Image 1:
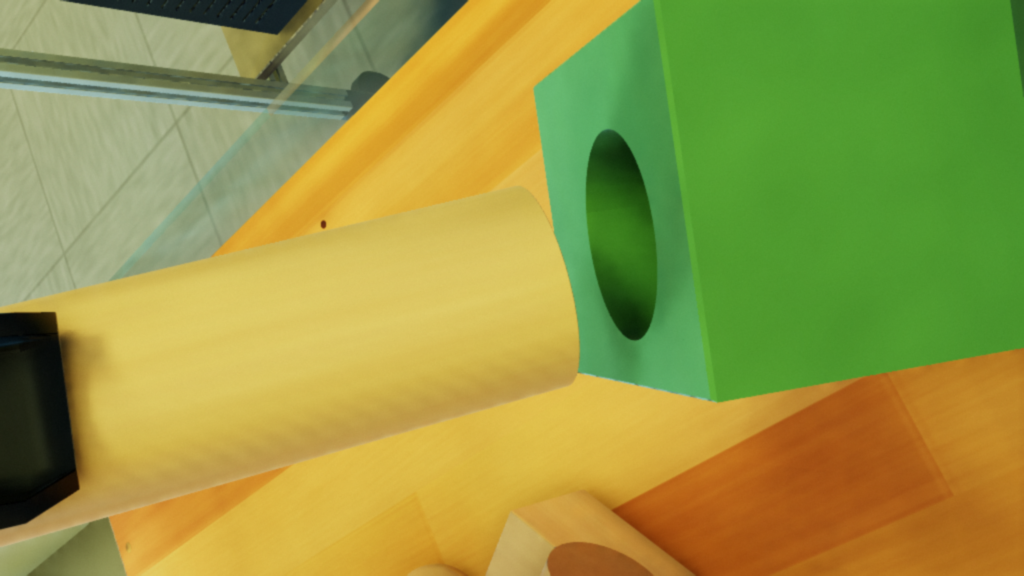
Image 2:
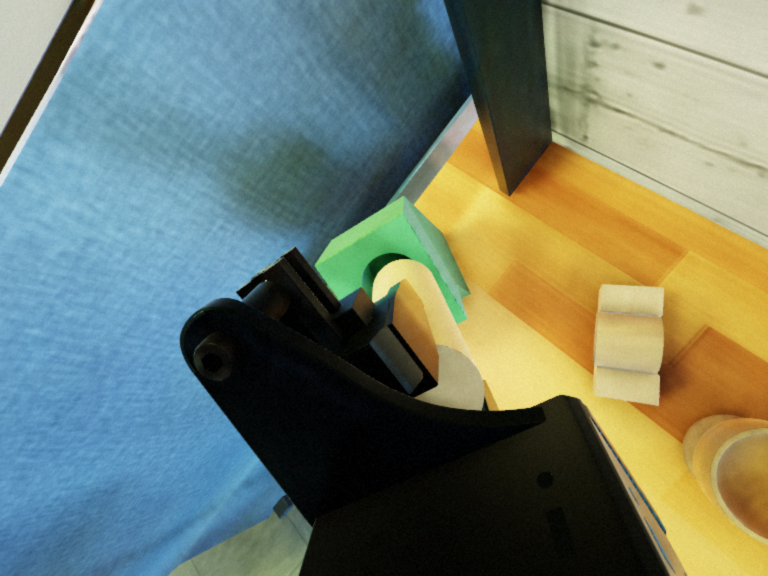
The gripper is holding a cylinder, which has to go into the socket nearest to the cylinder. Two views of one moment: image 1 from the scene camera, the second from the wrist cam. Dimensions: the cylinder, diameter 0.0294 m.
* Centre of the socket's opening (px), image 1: (618, 235)
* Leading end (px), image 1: (540, 286)
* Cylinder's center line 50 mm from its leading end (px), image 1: (186, 378)
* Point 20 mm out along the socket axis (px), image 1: (482, 255)
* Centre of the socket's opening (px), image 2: (392, 282)
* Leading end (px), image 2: (404, 290)
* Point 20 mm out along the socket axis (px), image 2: (391, 298)
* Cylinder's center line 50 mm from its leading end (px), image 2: (413, 334)
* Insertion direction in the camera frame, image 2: [0.06, -0.37, 0.93]
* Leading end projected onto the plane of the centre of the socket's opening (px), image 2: (404, 281)
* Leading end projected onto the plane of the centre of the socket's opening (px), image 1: (619, 274)
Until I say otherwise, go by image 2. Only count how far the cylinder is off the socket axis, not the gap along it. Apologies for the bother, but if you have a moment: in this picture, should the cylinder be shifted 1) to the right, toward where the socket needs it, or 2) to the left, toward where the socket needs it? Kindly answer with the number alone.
2
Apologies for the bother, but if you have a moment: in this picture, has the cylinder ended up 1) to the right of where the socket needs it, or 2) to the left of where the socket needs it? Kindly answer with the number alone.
1
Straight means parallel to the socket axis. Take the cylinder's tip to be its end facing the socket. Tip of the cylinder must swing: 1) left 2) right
2
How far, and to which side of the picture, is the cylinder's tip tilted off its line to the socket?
4° to the left
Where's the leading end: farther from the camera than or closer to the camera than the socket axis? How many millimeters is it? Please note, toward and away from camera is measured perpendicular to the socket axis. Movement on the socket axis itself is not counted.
Closer, 1.2 mm
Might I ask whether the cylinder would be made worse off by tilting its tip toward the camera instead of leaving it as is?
No
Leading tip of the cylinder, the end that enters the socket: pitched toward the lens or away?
Away
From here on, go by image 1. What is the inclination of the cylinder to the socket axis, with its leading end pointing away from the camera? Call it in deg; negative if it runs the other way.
2
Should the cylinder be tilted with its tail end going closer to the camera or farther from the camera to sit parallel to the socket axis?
Farther
